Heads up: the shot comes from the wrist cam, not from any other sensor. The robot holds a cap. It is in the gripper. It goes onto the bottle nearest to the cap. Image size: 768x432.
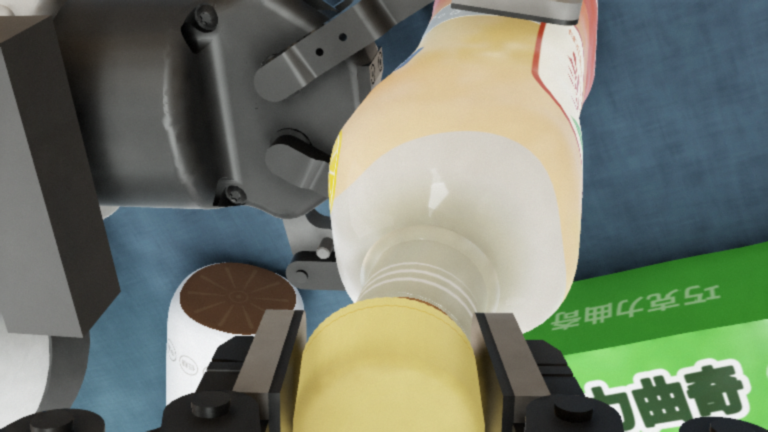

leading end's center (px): (388, 372)
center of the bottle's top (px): (408, 345)
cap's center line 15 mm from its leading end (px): (388, 427)
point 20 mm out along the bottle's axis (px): (385, 415)
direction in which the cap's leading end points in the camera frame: [0.00, -0.42, 0.91]
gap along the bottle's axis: 17.4 mm
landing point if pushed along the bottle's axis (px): (408, 314)
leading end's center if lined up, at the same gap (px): (388, 405)
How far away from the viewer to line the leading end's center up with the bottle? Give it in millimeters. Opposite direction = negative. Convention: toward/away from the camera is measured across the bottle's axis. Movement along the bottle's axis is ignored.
7.2
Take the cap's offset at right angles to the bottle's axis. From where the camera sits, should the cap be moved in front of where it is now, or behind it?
behind
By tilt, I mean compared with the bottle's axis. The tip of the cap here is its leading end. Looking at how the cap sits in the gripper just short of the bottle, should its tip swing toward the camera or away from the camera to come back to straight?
Its tip should swing 8° toward the camera.
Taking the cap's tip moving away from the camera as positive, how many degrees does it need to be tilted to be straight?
-8°
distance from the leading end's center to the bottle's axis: 7.5 mm
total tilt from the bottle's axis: 14 degrees
